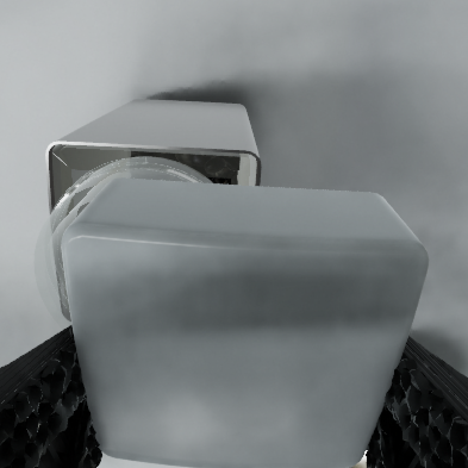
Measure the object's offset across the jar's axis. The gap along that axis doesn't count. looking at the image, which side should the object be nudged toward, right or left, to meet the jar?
left

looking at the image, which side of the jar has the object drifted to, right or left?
right
